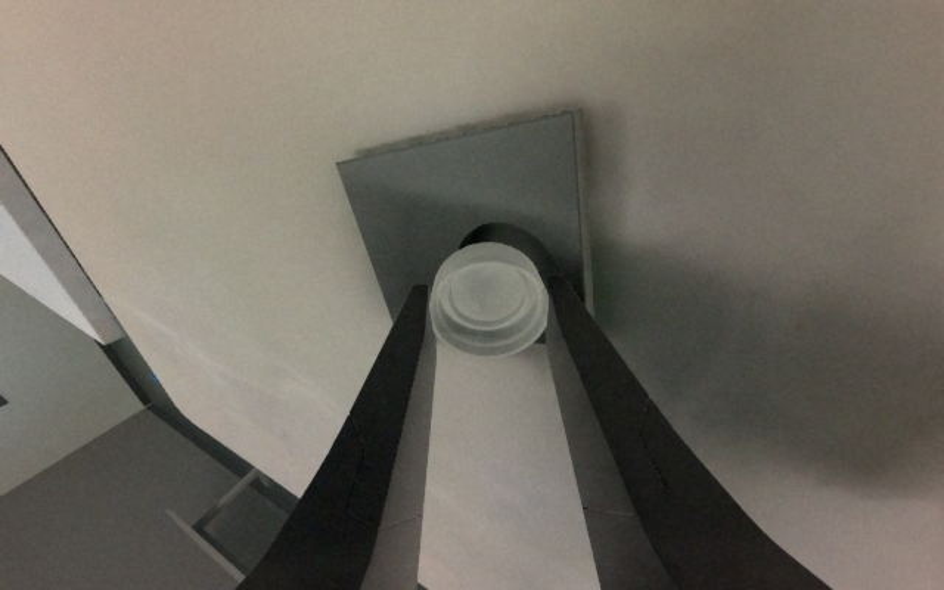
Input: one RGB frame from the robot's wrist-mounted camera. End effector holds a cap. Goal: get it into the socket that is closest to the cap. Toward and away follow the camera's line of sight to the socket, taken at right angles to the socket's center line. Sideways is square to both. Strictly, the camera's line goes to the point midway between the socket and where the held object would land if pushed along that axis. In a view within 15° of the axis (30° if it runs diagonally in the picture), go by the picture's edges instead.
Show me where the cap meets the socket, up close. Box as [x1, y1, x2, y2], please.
[360, 170, 580, 390]
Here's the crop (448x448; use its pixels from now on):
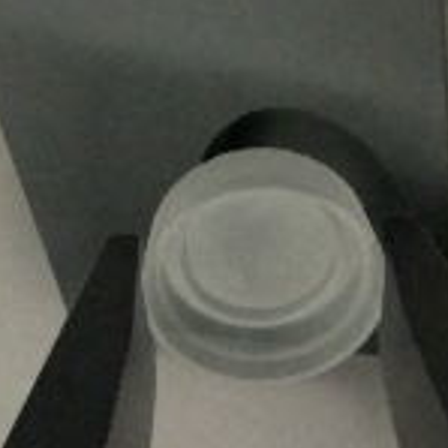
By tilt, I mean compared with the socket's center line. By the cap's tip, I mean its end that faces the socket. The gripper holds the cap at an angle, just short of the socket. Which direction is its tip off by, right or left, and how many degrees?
Left, 24 degrees
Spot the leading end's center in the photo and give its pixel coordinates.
x=258, y=244
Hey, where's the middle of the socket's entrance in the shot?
x=292, y=214
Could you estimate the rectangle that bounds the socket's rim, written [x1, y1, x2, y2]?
[196, 108, 400, 307]
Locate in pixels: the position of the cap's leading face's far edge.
x=206, y=318
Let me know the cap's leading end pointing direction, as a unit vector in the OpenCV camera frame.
[-0.02, -0.56, 0.83]
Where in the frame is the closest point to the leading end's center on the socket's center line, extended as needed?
x=262, y=247
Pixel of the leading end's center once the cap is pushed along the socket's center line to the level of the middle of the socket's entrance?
x=288, y=211
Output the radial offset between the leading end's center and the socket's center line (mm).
0.7
